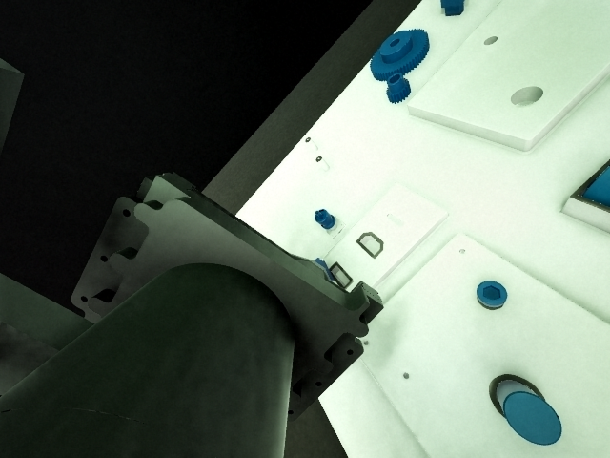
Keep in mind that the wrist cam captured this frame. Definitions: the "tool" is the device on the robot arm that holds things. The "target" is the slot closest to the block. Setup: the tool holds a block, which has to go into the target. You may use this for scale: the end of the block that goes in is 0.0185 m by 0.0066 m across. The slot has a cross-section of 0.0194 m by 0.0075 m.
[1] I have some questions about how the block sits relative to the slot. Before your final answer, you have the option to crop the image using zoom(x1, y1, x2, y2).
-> zoom(270, 220, 370, 320)
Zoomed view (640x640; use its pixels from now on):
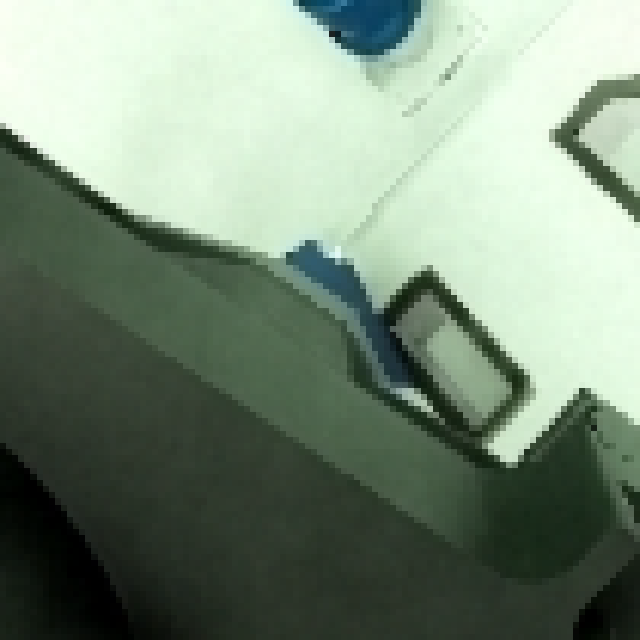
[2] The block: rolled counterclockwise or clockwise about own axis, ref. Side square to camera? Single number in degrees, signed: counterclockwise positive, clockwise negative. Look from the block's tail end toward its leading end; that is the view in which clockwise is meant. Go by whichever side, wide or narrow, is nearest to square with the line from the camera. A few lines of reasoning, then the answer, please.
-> Across its leading end, its midline runs from [332, 273] to [394, 398]
Square to the camera, that would run from [364, 263] to [360, 406]
So it's rolled about 32° counterclockwise
So: 32
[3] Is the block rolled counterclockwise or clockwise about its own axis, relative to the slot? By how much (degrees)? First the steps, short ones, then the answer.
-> Across its leading end, its midline runs from [332, 273] to [394, 398]
Matched to the slot, that would run from [319, 285] to [407, 386]
So it's rolled about 16° clockwise
So: 16° clockwise
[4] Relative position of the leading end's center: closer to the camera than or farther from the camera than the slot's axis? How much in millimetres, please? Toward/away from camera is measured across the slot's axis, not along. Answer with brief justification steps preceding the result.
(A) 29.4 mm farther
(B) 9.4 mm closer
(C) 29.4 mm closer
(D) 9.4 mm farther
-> Leading end at [362, 334], slot at [449, 357]
Gap along the axis ≈ 6.4 mm
Pushed straight in, it lands at [385, 346]
Its miss has a component of 62.4 px farther from the camera
Scale that way ≈ 6.64 px/mm
Offset = 62.4 / 6.64 = 9.4 mm
So: D
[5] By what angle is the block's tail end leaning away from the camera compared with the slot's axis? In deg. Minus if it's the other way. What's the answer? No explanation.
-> -5
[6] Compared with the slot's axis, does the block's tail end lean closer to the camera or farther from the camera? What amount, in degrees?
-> 5° closer
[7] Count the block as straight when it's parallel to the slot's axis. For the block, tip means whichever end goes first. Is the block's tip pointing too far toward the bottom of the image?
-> No
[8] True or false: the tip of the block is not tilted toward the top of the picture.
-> False
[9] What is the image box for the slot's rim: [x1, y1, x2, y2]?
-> [387, 286, 515, 431]
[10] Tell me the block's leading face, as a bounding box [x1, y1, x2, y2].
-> [314, 260, 413, 410]
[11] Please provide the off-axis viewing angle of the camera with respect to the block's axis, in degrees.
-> 30
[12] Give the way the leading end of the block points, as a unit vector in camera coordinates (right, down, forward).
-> [0.57, 0.17, 0.80]
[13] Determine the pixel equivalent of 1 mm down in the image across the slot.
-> 7.7
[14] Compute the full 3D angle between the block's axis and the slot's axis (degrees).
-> 13
